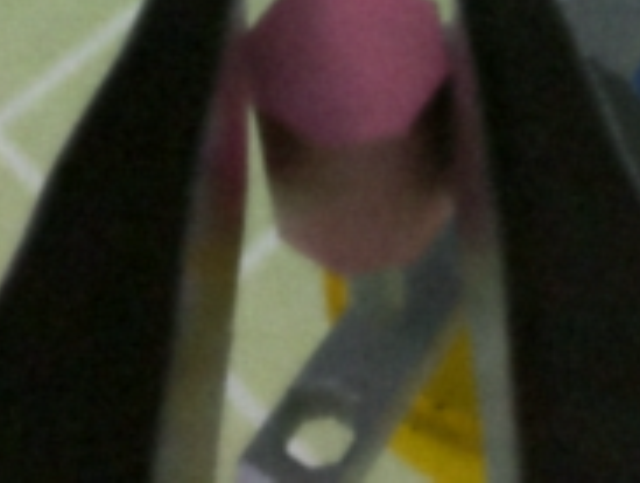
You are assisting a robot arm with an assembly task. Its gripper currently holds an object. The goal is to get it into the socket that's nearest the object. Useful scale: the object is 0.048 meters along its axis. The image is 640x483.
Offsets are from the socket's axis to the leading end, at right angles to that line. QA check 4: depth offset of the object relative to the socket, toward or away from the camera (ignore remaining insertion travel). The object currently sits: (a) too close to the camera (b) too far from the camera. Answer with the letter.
b
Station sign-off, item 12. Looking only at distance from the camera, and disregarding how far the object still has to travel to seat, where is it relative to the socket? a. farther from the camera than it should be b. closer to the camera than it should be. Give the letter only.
a
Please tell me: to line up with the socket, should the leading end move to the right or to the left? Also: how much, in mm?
Left, 7 mm
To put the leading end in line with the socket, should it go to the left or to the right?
Left
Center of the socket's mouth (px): (318, 427)
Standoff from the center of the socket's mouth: 2 mm
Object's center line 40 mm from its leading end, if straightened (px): (357, 106)
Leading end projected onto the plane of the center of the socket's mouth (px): (378, 328)
